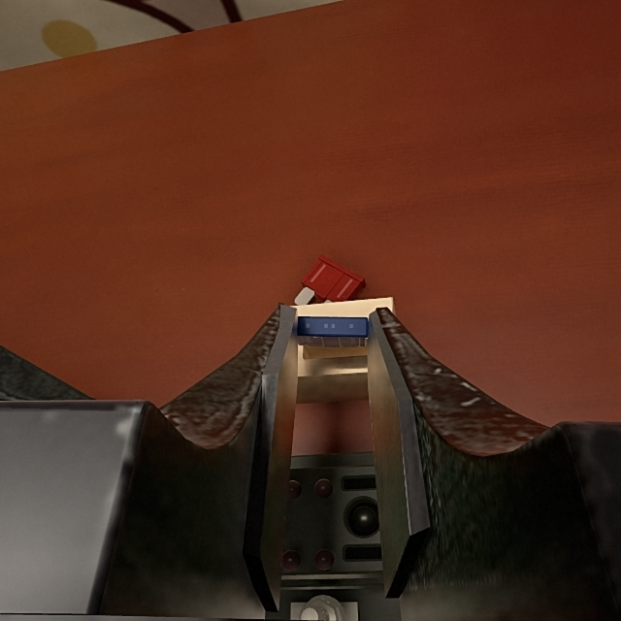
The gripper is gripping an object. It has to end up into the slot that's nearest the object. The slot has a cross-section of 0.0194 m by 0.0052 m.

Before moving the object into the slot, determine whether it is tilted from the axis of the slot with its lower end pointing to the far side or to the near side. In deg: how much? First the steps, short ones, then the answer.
If it were straight, the object would be seen about 27° from end-on
It's seen about 15° from end-on
Its back end leans 27 - 15 = 12° to the near side, so its lower end points to the far side
Answer: Far side, 12 deg
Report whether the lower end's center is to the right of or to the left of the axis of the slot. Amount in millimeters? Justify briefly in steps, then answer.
Lower end at [333, 345], slot at [335, 349]
Gap along the axis ≈ 2.3 mm
Pushed straight in, it lands at [334, 349]
Its miss has a component of 1.1 px left
Scale that way ≈ 3.49 px/mm
Offset = 1.1 / 3.49 = 0.3 mm
Answer: Left, 0.3 mm
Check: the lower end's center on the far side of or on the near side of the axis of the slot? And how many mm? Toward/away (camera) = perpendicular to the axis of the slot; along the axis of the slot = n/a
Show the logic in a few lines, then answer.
Lower end at [333, 345], slot at [335, 349]
Gap along the axis ≈ 2.3 mm
Pushed straight in, it lands at [334, 349]
Its miss has a component of 0.5 px to the far side
Scale that way ≈ 3.13 px/mm
Offset = 0.5 / 3.13 = 0.2 mm
Answer: Far side, 0.2 mm
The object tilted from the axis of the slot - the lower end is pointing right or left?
Left
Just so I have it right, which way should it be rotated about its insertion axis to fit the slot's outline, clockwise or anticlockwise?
Anticlockwise
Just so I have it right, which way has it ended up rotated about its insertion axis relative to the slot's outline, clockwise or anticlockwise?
Clockwise
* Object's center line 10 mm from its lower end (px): [331, 336]
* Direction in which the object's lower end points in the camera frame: [0.08, 0.31, 0.95]
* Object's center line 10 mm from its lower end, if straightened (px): [326, 330]
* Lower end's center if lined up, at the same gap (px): [334, 345]
